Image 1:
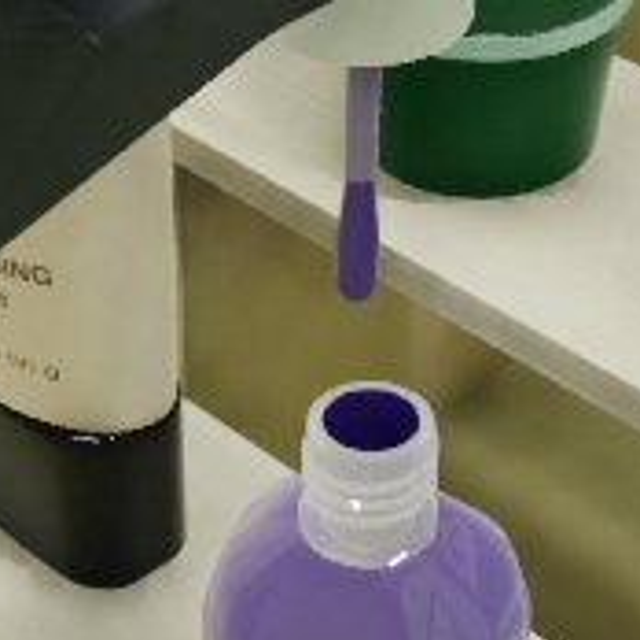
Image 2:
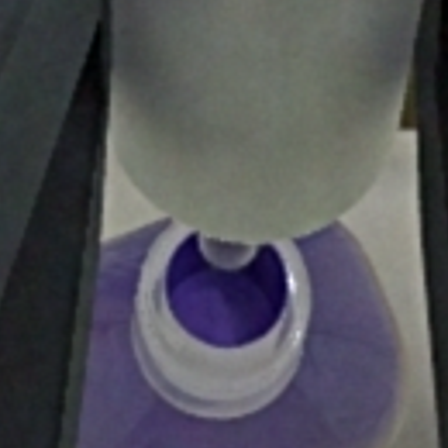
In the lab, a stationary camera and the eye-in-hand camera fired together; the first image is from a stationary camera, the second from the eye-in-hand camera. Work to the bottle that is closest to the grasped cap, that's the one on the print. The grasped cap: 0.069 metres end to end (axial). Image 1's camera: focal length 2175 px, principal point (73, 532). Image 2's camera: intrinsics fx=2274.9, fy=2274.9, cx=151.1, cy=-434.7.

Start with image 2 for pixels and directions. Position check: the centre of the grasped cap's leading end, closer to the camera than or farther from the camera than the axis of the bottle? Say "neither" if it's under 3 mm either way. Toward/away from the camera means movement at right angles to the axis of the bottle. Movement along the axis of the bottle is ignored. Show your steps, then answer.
Image 2: leading end at (227, 246), bottle at (227, 283)
Image 1: leading end at (355, 293), bottle at (370, 418)
Let g be the gap along the axis, d the offset away from image 2's camera, and s the offset to the right in image 2
s ≈ -0.5 mm
In image 2 it looks 2.4 mm out along the axis: 0.27 g + 0.96 d + 0.01 s = 2.4
In image 1 it looks 11.1 mm out along the axis: 0.76 g + 0.39 d - 0.51 s = 11.1
Solving: g = 15.2 mm, d = -1.8 mm
So: neither

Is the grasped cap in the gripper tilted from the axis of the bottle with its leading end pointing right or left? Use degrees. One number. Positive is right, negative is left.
1

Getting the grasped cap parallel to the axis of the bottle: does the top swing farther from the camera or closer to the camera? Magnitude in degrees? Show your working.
If it were straight, the grasped cap would be seen about 16° from end-on
It's seen about 18° from end-on
Its top leans 18 - 16 = 2° farther from the camera, so its leading end points closer to the camera
So: closer, 2°

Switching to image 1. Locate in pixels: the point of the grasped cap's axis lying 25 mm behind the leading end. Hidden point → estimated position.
(364, 43)

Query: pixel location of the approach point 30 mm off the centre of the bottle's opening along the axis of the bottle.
(379, 148)

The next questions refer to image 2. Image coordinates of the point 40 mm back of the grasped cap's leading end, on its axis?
(263, 13)

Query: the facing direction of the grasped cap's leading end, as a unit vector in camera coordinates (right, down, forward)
[-0.02, 0.56, 0.83]

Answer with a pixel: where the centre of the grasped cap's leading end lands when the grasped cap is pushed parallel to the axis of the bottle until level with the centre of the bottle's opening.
(215, 305)

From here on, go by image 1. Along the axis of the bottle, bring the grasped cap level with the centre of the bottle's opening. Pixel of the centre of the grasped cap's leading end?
(352, 422)
